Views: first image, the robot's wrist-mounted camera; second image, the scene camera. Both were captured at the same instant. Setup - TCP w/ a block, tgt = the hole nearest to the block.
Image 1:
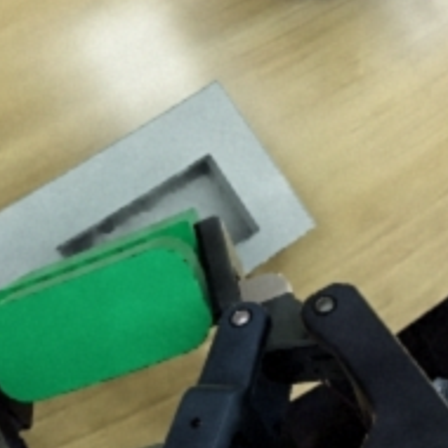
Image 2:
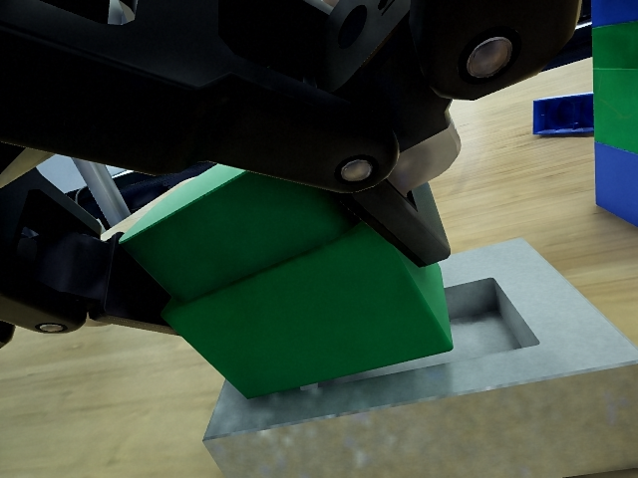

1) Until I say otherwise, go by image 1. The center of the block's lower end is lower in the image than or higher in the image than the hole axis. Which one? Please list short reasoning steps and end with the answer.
Lower end at [126, 283], hole at [158, 240]
Gap along the axis ≈ 8.6 mm
Pushed straight in, it lands at [126, 282]
Its miss has a component of 41.9 px down in the image
Scale that way ≈ 2.8 px/mm
Offset = 41.9 / 2.8 = 15.0 mm
Final answer: Lower
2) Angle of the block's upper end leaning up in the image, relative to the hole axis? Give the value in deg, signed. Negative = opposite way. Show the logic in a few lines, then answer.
Lower end at [126, 283]
50 mm back along its center line: [95, 322]
If it were straight, that would be at [124, 285]
The difference has a component of 37.1 px down in the image
At about 3.76 px/mm, that's 37.1 / 3.76 = 9.9 mm
Its upper end leans asin(9.9 / 50) = 11° that way, so its lower end points up in the image
Final answer: -11
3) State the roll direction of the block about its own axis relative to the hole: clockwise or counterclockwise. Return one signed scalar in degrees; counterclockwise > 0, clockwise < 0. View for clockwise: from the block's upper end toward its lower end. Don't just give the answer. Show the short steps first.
Across its lower end, its midline runs from [108, 241] to [143, 324]
Matched to the hole, that would run from [101, 245] to [150, 320]
So it's rolled about 10° clockwise
Final answer: -10
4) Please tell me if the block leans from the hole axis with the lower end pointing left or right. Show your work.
Lower end at [126, 283]
50 mm back along its center line: [95, 322]
If it were straight, that would be at [124, 285]
The difference has a component of 29.6 px left
At about 3.85 px/mm, that's 29.6 / 3.85 = 7.7 mm
Its upper end leans asin(7.7 / 50) = 9° that way, so its lower end points right
Final answer: Right
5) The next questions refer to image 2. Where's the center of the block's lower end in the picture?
[343, 333]
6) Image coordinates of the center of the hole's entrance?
[404, 329]
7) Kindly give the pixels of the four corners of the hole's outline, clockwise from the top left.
[309, 318], [493, 276], [541, 344], [299, 391]
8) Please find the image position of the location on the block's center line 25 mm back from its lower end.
[296, 273]
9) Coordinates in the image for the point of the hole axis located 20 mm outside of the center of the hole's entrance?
[389, 276]
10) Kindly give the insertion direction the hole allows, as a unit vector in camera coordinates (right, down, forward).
[0.30, 0.87, 0.38]
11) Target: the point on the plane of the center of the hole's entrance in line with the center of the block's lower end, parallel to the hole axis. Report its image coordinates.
[350, 355]
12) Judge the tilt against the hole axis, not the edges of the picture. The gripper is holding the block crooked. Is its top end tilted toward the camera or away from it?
toward
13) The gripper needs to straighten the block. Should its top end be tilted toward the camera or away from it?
away
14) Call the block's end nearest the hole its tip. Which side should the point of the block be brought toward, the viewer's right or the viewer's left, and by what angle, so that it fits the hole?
The viewer's left, 14°
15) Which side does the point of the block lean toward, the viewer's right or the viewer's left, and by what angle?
The viewer's right, 14°
